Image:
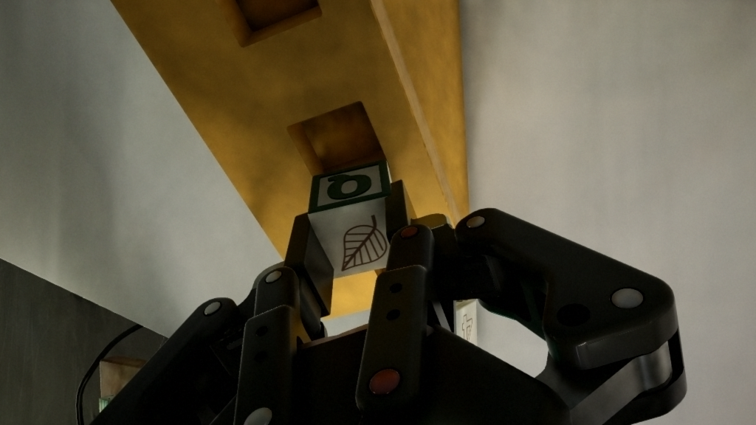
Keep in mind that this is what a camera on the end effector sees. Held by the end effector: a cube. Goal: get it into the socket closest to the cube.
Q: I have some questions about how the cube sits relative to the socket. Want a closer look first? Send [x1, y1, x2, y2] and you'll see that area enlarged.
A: [190, 40, 440, 290]
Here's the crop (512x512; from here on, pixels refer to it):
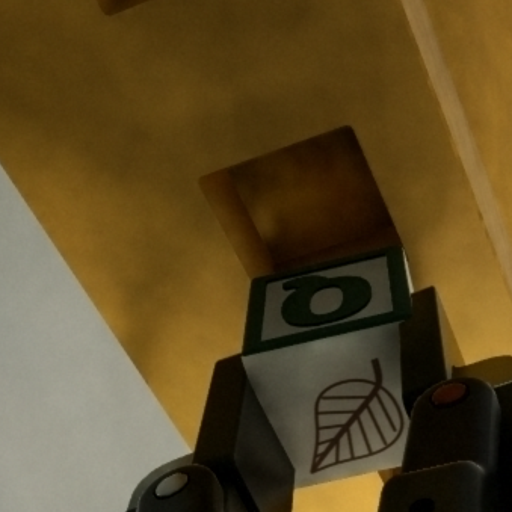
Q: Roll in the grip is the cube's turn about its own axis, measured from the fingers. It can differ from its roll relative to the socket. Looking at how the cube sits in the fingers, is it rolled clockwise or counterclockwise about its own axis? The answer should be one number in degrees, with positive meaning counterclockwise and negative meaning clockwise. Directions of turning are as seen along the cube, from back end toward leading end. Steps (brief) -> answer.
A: Across its leading end, its midline runs from (270, 342) to (418, 309)
Square in the fingers, that would run from (274, 351) to (415, 300)
So it's rolled about 8° clockwise
Answer: -8
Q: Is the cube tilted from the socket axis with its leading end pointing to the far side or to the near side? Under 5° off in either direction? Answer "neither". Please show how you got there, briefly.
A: Leading end at (344, 326)
30 mm back along its center line: (347, 408)
If it were straight, that would be at (334, 425)
The difference has a component of 17.0 px to the near side
At about 4.34 px/mm, that's 17.0 / 4.34 = 3.9 mm
Its back end leans asin(3.9 / 30) = 7° that way, so its leading end points to the far side
Answer: Far side
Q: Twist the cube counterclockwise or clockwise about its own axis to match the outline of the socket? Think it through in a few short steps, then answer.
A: Across its leading end, its midline runs from (270, 342) to (418, 309)
Matched to the socket, that would run from (274, 351) to (415, 299)
So it's rolled about 8° clockwise
Answer: Counterclockwise
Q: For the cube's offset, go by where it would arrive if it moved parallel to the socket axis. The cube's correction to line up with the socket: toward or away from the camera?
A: Toward
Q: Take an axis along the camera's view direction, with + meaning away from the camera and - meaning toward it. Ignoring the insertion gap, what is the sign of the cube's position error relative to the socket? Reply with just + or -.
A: +
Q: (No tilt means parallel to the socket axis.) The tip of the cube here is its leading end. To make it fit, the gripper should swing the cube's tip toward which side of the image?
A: Right
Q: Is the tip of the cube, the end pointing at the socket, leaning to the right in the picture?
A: No
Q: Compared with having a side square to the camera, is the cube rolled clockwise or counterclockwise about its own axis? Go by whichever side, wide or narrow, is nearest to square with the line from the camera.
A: Counterclockwise
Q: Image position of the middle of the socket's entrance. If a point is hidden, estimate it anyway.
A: (305, 222)
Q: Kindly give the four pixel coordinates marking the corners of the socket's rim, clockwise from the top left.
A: (194, 178), (350, 123), (411, 263), (266, 308)
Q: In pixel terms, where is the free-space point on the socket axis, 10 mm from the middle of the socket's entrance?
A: (301, 247)
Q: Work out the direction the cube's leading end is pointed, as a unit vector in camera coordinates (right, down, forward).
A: [-0.05, -0.50, 0.86]
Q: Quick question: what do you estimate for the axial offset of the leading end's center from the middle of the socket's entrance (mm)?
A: 15.5
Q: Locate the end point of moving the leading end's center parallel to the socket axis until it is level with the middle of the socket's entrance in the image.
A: (348, 283)
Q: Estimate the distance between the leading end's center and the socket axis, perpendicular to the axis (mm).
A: 16.8
